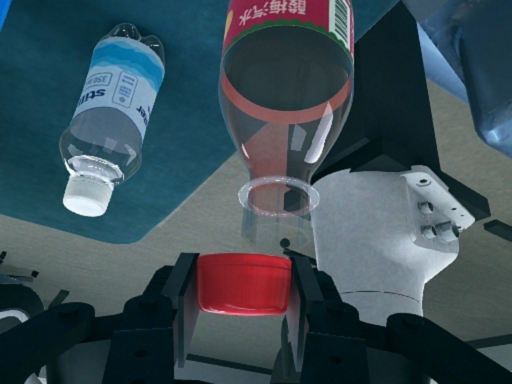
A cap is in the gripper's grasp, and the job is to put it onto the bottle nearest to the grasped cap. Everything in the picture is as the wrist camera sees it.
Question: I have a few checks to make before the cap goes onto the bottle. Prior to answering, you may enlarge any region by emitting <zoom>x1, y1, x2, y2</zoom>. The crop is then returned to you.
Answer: <zoom>110, 130, 340, 360</zoom>
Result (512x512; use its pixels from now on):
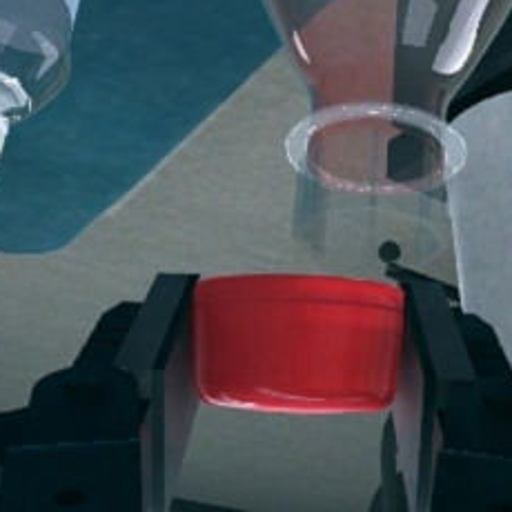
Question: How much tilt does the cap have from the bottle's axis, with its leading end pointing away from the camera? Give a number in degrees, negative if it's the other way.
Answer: -15
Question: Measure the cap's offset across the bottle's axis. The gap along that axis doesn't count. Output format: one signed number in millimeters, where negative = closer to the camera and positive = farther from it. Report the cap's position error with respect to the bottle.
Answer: -8.7
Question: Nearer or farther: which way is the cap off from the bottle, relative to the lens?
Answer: Nearer
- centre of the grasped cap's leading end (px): (299, 287)
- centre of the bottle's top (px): (370, 241)
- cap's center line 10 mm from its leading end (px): (297, 354)
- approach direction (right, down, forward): [0.08, -0.86, 0.51]
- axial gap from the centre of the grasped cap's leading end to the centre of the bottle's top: 12.7 mm
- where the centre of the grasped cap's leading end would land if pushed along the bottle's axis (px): (307, 213)
